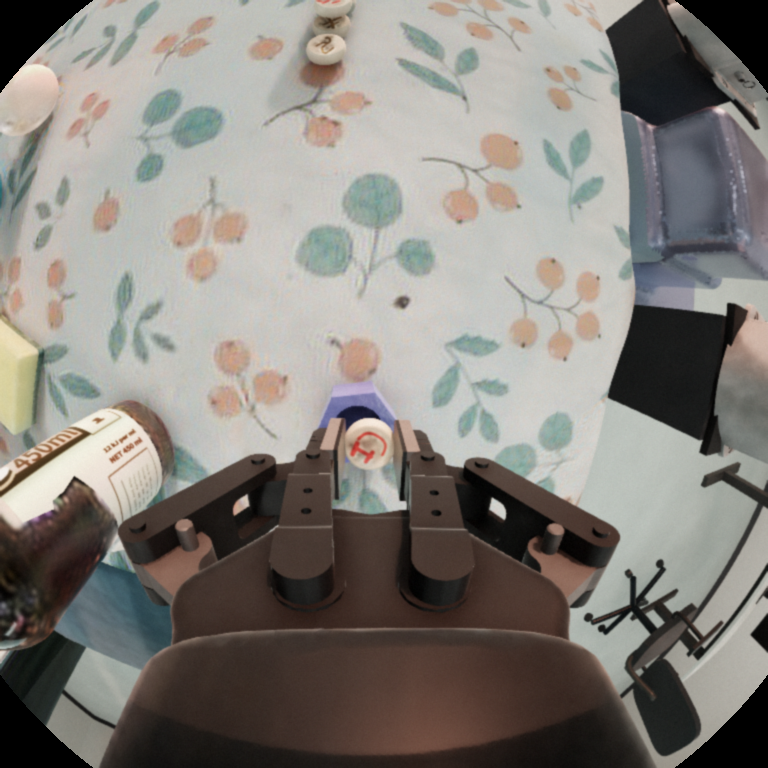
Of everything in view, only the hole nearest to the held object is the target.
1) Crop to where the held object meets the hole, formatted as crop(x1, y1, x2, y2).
crop(300, 360, 440, 500)
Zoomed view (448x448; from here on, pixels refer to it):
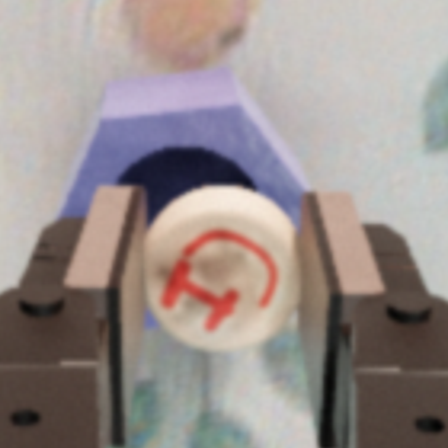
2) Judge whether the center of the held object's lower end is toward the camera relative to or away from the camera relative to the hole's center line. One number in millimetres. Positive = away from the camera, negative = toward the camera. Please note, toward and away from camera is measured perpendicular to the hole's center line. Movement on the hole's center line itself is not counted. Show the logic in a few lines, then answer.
Leading end at (222, 255), hole at (184, 221)
Gap along the axis ≈ 12.5 mm
Pushed straight in, it lands at (217, 224)
Its miss has a component of 7.3 px away from the camera
Scale that way ≈ 5.73 px/mm
Offset = 7.3 / 5.73 = 1.3 mm
Answer: 1.3
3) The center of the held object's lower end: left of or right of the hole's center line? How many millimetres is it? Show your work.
Leading end at (222, 255), hole at (184, 221)
Gap along the axis ≈ 12.5 mm
Pushed straight in, it lands at (217, 224)
Its miss has a component of 32.7 px right
Scale that way ≈ 6.19 px/mm
Offset = 32.7 / 6.19 = 5.3 mm
Answer: right, 5.3 mm
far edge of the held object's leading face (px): (231, 324)
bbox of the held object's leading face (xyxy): [145, 183, 300, 324]
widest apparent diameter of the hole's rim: 158 px
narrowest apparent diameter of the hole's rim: 146 px
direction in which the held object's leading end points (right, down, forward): [-0.03, -0.24, 0.97]
